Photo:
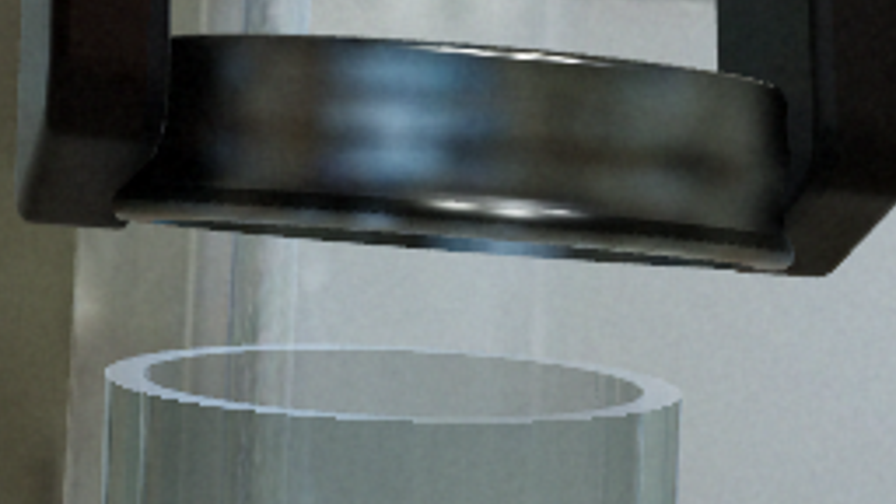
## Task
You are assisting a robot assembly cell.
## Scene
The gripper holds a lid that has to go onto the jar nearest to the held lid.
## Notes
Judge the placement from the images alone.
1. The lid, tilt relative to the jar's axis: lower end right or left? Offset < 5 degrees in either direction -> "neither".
neither
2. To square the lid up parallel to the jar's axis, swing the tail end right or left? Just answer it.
left
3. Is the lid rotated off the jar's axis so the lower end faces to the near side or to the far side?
near side
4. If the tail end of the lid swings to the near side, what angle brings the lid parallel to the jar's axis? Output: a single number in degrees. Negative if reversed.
7
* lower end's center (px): (450, 244)
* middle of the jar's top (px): (393, 379)
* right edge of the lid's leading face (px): (792, 271)
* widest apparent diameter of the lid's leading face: 686 px
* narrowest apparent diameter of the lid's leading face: 18 px
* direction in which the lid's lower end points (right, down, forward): [-0.08, 0.99, -0.11]
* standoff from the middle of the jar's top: 9.1 mm
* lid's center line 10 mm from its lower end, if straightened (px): (455, 88)
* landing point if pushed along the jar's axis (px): (445, 385)
